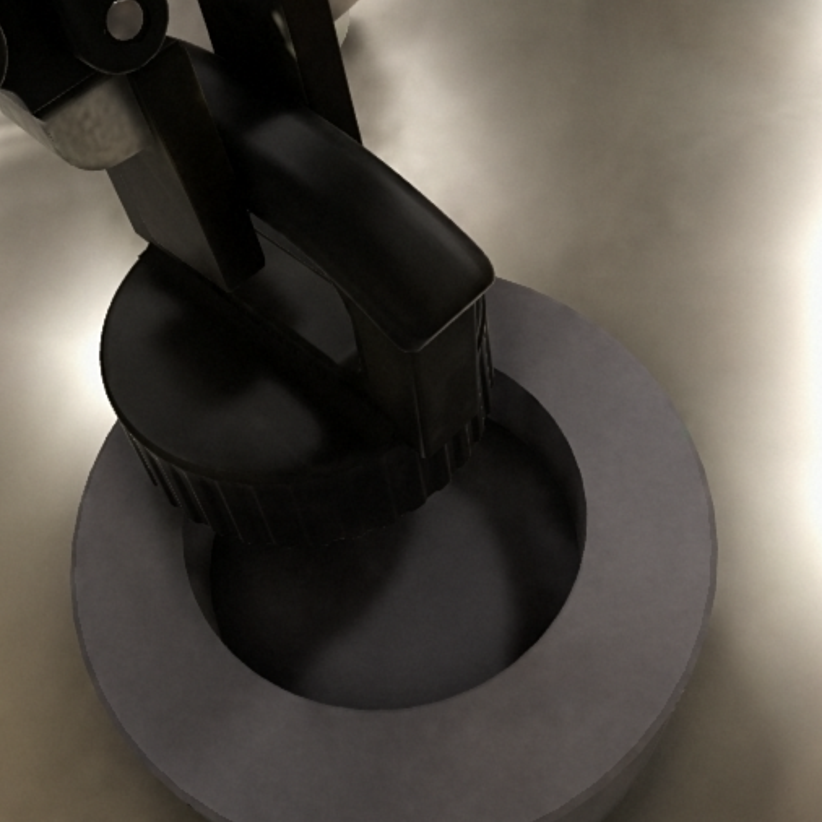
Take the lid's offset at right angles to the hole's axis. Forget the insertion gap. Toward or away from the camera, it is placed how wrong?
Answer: Too far away from the camera
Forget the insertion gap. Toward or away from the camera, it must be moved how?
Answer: Toward the camera
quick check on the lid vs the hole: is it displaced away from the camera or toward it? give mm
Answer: away from the camera, 27.4 mm
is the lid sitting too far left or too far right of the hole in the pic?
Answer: too far left
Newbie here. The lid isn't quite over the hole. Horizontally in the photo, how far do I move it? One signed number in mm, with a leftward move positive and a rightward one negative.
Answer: -6.4 mm
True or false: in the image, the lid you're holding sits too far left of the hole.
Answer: True
